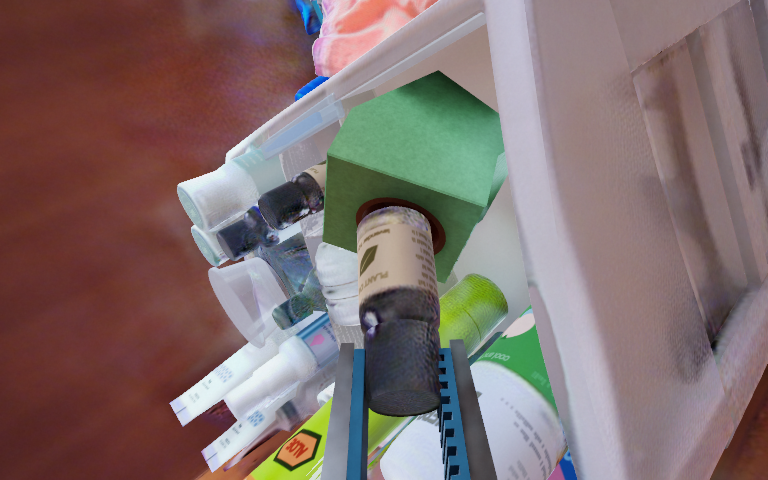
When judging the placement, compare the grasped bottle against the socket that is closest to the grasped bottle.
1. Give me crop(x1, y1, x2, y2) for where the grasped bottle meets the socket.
crop(190, 100, 560, 470)
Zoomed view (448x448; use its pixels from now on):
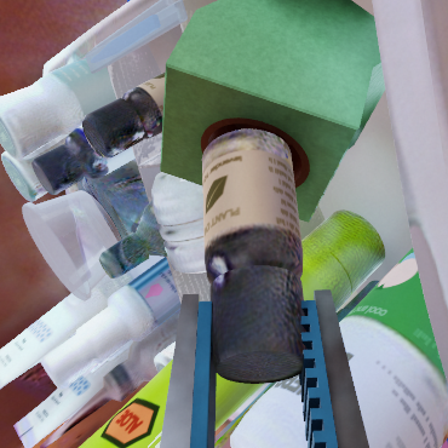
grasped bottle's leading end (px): [246, 156]
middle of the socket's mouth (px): [254, 158]
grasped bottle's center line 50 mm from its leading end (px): [259, 331]
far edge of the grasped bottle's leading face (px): [238, 183]
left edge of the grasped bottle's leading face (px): [202, 150]
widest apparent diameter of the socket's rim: 98 px
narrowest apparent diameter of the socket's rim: 59 px
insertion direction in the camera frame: [0.30, -0.76, 0.57]
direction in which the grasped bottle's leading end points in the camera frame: [-0.04, -0.77, 0.64]
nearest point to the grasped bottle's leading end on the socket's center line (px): [247, 174]
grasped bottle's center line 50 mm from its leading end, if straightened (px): [182, 325]
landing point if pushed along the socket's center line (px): [252, 139]
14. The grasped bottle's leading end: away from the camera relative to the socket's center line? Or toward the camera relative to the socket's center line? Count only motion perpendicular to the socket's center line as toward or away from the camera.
toward
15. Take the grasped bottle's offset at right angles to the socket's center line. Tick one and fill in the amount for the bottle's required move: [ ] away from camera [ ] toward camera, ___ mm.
Away from camera, 8.1 mm
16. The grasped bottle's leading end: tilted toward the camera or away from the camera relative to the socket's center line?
away
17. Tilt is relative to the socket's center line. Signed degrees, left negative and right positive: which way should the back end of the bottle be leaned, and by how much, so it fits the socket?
-18°
